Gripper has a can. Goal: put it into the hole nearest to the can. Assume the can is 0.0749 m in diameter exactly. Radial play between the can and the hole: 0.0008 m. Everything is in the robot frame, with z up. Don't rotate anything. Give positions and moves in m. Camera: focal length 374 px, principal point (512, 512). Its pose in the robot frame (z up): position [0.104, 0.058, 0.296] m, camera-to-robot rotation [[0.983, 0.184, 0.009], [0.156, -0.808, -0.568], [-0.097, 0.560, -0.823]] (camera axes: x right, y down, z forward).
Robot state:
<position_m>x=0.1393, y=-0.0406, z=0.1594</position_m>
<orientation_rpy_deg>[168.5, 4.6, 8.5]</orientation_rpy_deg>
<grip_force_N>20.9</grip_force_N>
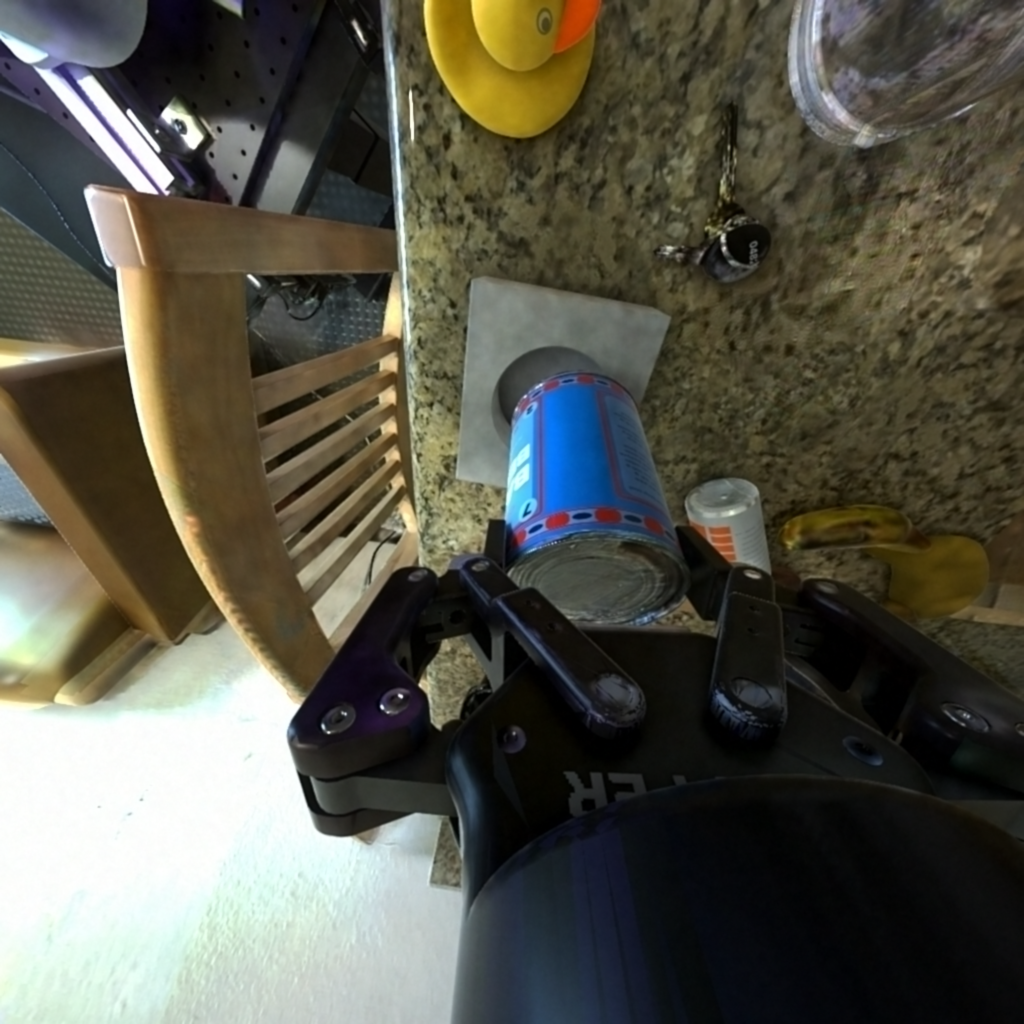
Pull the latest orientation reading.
[168.5, 4.6, 8.5]
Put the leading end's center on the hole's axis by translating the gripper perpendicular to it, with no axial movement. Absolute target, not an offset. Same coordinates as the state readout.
x=0.1250, y=-0.0378, z=0.1594
